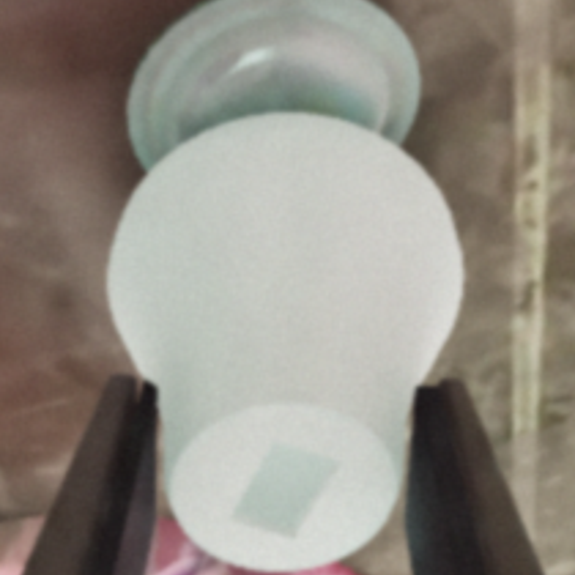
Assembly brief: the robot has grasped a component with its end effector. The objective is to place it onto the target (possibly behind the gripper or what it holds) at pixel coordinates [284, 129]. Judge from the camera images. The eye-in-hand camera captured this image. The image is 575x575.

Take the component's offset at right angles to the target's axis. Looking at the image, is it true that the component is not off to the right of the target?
Yes

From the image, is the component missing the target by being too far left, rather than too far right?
Yes

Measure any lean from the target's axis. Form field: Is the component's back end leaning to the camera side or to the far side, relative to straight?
The back end leans 13° to the camera side.

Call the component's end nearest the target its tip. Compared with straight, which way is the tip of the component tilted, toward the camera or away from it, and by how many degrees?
Away from the camera, 13°

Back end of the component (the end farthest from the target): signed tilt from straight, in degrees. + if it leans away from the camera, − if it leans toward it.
-13°

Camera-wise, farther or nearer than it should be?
Farther

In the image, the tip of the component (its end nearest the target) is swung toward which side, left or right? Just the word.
right

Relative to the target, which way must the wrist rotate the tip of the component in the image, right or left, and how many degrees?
Left, 8 degrees
